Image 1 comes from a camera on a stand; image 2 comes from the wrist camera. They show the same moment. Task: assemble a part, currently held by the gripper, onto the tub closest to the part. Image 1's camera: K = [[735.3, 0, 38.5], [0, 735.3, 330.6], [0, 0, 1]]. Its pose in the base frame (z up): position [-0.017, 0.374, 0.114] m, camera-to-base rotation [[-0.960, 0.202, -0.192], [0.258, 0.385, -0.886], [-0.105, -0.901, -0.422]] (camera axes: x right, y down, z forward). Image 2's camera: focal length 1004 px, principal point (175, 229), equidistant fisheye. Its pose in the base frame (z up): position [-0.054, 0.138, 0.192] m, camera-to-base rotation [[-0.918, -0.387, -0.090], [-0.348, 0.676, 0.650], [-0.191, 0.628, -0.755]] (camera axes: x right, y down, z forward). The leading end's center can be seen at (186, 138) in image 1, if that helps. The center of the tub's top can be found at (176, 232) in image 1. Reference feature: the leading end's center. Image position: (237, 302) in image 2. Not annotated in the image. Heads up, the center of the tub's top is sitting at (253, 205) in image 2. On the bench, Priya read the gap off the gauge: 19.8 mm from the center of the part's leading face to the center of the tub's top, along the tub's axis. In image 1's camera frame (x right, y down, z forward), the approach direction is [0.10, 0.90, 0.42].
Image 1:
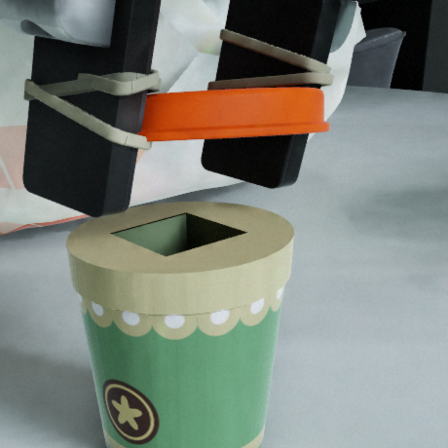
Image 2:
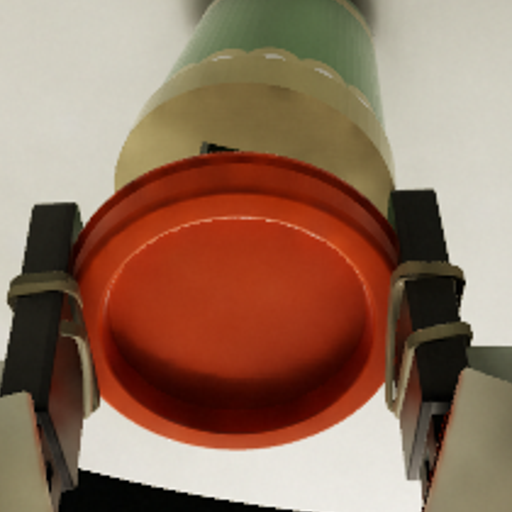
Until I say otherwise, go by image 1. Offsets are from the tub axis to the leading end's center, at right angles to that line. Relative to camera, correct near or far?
Far
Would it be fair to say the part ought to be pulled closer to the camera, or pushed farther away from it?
pushed
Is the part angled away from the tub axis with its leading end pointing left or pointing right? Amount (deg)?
Left, 1.4 deg
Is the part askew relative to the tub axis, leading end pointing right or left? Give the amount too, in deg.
Left, 1.4 deg
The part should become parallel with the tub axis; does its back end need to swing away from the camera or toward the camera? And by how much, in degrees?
Toward, 10.5 deg
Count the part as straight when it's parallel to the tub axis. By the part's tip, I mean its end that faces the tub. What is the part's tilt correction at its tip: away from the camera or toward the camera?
The tip needs 10.5° away from the camera.
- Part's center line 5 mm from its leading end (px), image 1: (186, 111)
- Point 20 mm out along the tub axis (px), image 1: (174, 136)
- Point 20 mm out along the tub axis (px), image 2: (235, 288)
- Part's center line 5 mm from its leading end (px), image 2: (237, 323)
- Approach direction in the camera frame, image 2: [0.19, -0.63, 0.75]
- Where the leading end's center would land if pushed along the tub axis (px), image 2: (254, 220)
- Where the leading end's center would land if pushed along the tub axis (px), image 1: (188, 235)
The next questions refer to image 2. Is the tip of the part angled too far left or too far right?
Too far left
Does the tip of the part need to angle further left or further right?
Further right
